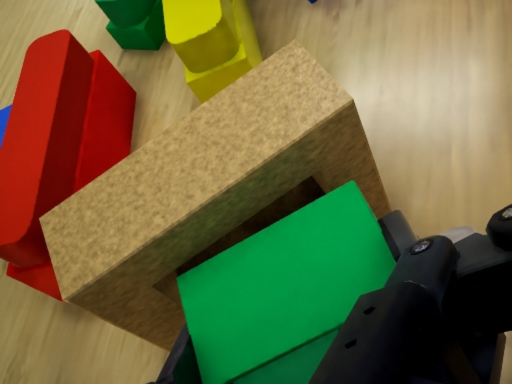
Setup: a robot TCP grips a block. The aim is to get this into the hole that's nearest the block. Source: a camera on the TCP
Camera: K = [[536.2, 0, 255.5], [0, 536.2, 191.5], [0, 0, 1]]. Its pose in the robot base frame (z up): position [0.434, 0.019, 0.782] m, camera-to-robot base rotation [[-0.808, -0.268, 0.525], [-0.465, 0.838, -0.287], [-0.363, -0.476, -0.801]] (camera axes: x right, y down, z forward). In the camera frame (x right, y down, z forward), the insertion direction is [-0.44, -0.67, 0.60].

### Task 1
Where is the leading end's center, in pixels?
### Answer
(281, 250)

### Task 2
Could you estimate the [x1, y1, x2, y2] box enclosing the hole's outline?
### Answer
[150, 169, 343, 316]

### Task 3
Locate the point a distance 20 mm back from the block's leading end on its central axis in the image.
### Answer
(302, 303)

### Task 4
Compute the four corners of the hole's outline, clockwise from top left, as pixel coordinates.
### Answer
(150, 286), (319, 169), (343, 216), (197, 316)

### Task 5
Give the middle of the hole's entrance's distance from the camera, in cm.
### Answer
18.4 cm

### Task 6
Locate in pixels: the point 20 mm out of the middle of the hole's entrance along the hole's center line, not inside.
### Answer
(281, 294)

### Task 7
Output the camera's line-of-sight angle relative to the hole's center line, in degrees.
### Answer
58

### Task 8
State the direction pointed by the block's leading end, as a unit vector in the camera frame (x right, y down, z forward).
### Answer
[-0.29, -0.73, 0.62]

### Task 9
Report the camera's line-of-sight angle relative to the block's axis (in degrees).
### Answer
58

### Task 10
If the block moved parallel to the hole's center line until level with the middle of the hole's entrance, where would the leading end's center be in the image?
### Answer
(269, 231)

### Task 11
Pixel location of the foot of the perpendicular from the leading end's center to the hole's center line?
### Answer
(265, 268)

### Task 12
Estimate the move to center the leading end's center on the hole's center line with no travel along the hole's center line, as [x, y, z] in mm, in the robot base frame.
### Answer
[4.2, 6.7, -3.4]

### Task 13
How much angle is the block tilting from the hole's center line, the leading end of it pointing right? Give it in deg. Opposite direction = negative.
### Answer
10

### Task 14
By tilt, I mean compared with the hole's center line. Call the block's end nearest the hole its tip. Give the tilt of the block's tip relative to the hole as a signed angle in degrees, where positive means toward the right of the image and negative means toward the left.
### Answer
+10°

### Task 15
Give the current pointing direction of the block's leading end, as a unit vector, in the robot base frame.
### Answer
[0.75, -0.66, -0.04]

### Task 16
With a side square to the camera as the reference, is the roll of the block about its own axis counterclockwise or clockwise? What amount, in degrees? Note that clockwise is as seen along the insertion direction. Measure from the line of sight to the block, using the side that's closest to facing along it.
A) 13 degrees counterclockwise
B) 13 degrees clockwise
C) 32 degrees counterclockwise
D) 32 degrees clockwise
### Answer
A

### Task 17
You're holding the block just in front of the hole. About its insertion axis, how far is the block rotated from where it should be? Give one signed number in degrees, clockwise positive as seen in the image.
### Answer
-4°

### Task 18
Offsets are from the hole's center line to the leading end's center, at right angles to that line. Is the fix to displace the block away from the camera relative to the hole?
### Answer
Yes
